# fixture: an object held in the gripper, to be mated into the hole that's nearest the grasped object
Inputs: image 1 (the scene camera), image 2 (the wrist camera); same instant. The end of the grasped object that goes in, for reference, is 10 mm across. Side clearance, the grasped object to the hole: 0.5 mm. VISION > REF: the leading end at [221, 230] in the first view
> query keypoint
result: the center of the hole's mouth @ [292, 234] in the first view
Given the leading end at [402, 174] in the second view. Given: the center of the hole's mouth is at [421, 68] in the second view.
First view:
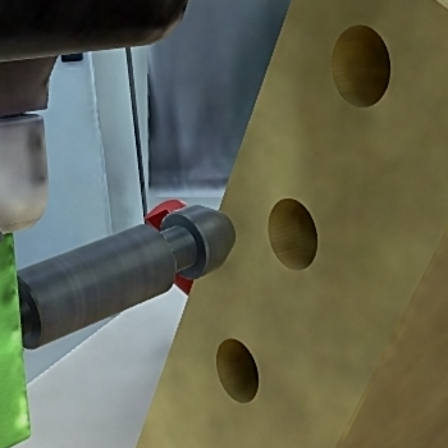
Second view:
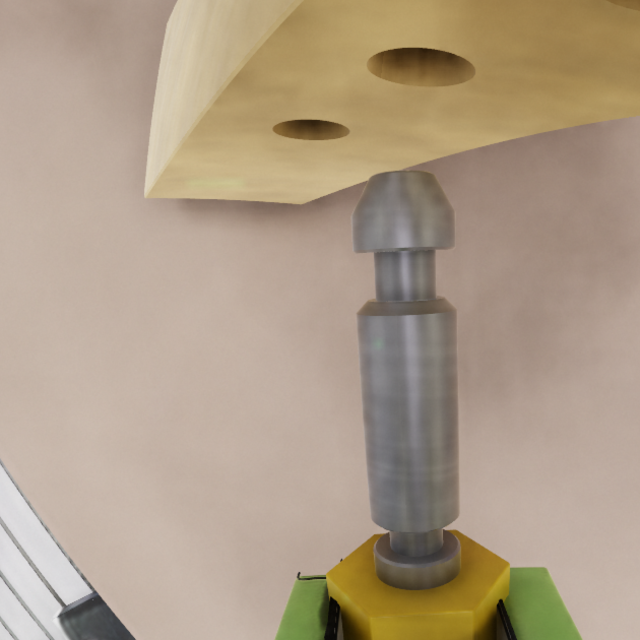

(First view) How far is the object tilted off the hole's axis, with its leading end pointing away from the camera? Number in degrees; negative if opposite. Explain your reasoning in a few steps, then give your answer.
If it were straight, the object would be seen about 53° from end-on
It's seen about 49° from end-on
Its back end leans 53 - 49 = 4° toward the camera, so its leading end points away from the camera
So: 4

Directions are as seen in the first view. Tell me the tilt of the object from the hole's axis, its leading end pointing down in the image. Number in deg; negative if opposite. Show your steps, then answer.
Leading end at [221, 230]
30 mm back along its center line: [57, 296]
If it were straight, that would be at [39, 271]
The difference has a component of 28.7 px down in the image
At about 7.81 px/mm, that's 28.7 / 7.81 = 3.7 mm
Its back end leans asin(3.7 / 30) = 7° that way, so its leading end points up in the image
So: -7
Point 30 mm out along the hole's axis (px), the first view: [127, 273]
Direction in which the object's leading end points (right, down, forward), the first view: [0.72, -0.30, 0.63]
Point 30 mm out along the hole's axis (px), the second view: [396, 343]
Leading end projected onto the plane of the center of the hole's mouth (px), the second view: [414, 57]
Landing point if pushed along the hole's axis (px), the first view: [288, 215]
